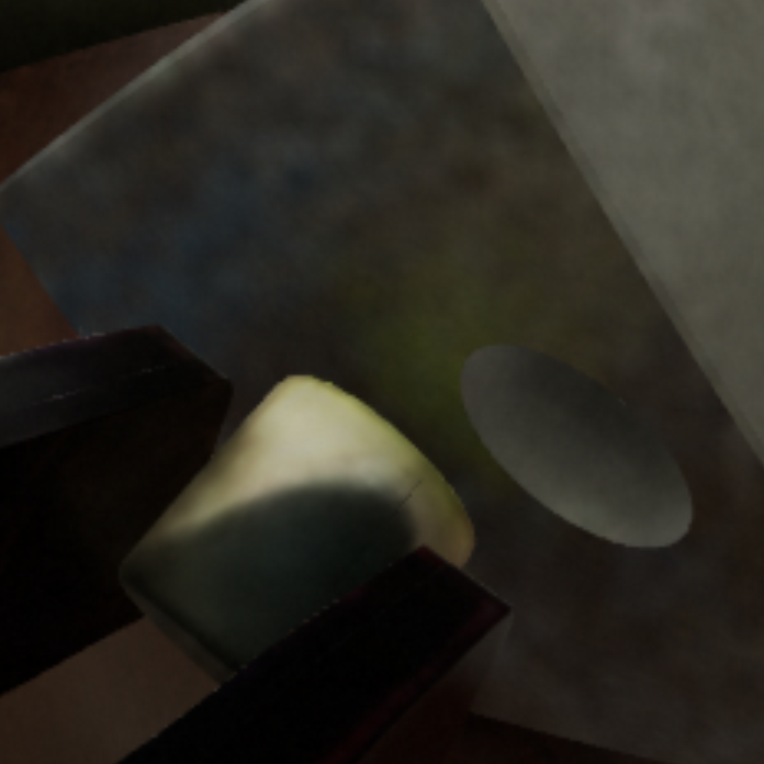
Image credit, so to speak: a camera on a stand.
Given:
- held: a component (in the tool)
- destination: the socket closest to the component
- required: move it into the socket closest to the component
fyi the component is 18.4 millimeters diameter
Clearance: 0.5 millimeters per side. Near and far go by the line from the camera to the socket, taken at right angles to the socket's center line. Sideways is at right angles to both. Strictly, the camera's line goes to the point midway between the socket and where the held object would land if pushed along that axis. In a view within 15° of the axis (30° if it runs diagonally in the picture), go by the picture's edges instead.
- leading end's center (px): (381, 461)
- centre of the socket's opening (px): (571, 452)
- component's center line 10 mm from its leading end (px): (296, 564)
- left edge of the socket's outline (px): (466, 359)
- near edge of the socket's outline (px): (624, 402)
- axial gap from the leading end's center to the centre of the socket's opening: 7 mm
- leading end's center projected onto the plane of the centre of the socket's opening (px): (435, 400)
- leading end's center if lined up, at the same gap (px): (518, 520)

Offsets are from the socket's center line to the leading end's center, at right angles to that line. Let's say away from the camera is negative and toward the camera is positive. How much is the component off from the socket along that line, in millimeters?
-8 mm

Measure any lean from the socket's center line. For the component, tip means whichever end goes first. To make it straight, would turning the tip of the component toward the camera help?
No
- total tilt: 3.9°
